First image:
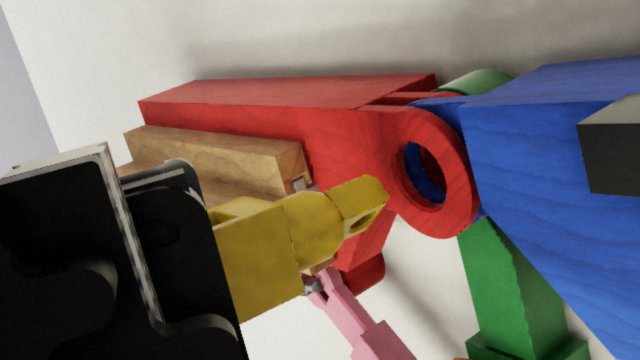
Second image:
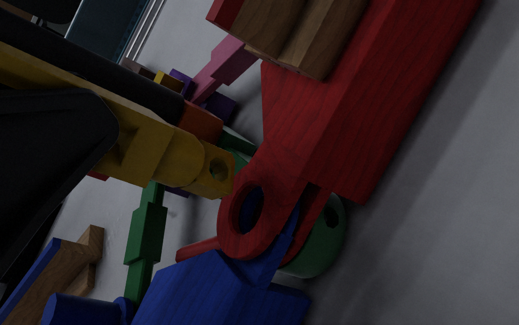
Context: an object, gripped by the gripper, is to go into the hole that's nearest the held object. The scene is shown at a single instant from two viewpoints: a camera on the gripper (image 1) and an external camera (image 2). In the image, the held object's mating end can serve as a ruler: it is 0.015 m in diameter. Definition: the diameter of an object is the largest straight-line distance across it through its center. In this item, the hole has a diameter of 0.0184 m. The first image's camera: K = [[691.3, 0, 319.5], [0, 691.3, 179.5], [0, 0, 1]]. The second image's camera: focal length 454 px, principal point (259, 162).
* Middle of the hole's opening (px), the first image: (417, 176)
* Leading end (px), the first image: (375, 198)
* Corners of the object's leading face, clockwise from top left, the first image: (376, 173), (393, 197), (374, 222), (359, 200)
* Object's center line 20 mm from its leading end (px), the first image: (312, 225)
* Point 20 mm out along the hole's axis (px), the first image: (359, 208)
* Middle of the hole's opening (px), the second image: (245, 207)
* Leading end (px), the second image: (228, 179)
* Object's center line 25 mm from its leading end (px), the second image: (166, 154)
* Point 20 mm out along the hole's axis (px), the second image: (197, 190)
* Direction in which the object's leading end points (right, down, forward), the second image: [0.73, 0.33, 0.60]
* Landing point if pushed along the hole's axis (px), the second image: (251, 188)
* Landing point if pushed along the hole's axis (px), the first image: (403, 183)

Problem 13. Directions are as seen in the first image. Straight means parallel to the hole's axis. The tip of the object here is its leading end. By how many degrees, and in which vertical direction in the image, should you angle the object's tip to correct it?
4° up

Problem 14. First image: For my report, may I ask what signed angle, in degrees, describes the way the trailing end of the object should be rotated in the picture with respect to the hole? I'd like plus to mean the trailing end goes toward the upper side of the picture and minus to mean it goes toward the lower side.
-4°

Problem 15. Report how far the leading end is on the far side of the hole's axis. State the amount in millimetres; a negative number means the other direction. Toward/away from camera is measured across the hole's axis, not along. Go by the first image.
+7.2

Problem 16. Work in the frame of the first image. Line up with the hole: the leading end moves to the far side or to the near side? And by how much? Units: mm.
Near side, 7.2 mm

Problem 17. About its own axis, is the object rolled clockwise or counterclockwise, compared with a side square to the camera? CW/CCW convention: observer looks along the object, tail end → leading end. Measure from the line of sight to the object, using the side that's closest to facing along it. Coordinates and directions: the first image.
Counterclockwise
